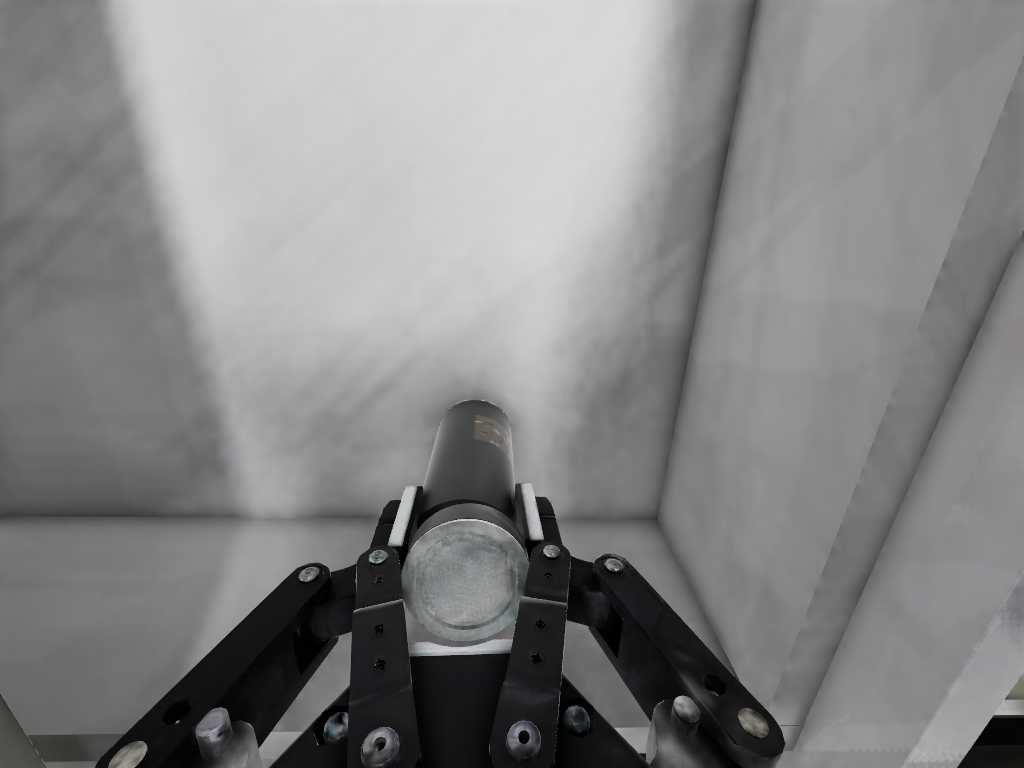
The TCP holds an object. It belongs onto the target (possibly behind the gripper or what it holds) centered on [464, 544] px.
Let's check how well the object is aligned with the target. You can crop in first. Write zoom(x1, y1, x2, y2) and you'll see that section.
zoom(370, 400, 600, 630)
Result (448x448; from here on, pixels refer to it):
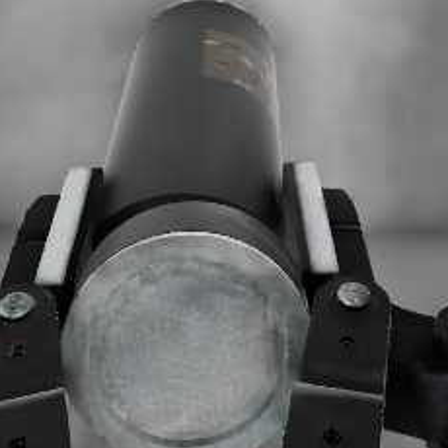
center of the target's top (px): (183, 280)
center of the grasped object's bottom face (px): (191, 312)
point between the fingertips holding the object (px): (196, 196)
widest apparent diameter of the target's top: 211 px
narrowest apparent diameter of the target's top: 163 px
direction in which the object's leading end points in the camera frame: [-0.05, -0.12, 0.99]
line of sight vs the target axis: 42°
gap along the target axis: 13 mm
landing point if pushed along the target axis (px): (195, 261)
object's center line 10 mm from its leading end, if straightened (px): (186, 357)
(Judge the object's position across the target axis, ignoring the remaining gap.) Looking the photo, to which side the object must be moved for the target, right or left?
Left
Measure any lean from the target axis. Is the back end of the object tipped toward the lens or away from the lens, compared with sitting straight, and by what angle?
Toward the lens, 15°
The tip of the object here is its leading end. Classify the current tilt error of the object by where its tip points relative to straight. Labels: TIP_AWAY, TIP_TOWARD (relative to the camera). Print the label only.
TIP_AWAY
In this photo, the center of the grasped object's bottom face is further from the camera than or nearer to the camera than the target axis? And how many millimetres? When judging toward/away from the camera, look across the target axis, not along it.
nearer, 5 mm
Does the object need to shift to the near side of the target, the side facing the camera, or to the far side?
far
